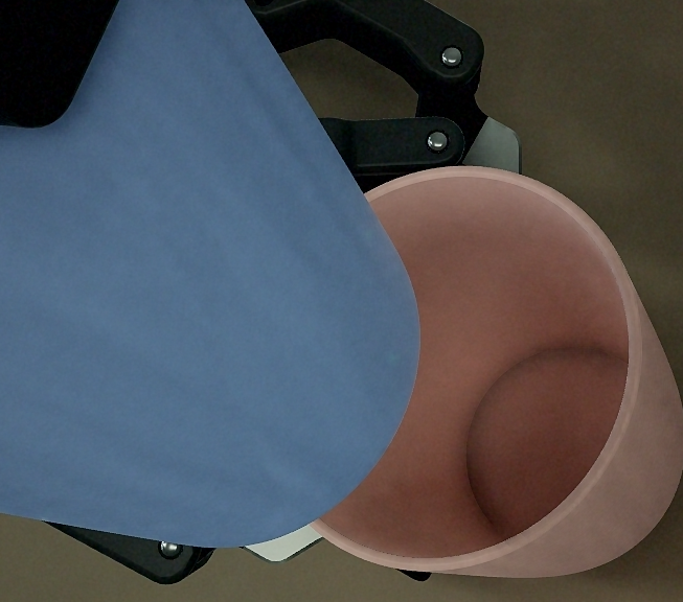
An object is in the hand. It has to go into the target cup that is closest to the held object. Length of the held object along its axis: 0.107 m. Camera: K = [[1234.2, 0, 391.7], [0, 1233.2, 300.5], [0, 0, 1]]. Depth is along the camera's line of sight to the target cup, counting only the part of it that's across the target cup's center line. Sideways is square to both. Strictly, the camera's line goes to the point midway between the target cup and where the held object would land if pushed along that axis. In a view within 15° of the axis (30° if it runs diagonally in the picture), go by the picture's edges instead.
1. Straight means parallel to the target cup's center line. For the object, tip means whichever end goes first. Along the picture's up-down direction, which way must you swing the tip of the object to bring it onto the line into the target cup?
Upward
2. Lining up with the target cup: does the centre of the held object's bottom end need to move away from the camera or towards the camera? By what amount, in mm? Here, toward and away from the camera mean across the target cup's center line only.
Towards, 1 mm
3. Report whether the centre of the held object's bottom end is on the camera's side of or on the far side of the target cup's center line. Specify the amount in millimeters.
Far side, 1 mm
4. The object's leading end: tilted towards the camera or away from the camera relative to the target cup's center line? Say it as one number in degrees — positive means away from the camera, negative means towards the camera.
-7
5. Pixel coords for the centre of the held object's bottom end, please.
[266, 376]
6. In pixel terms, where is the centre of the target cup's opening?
[433, 358]
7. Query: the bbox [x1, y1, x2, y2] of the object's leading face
[125, 221, 424, 547]
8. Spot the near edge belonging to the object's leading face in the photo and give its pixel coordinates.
[392, 451]
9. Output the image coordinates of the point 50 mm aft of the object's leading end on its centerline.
[56, 230]
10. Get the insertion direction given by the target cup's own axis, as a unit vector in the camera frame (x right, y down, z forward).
[0.40, 0.29, 0.87]
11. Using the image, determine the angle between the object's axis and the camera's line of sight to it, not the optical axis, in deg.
40°
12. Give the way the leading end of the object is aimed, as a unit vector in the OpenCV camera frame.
[0.45, 0.42, 0.79]
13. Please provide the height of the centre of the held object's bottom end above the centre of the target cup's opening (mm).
45 mm
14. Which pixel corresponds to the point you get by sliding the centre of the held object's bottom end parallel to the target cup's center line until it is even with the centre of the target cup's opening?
[383, 432]
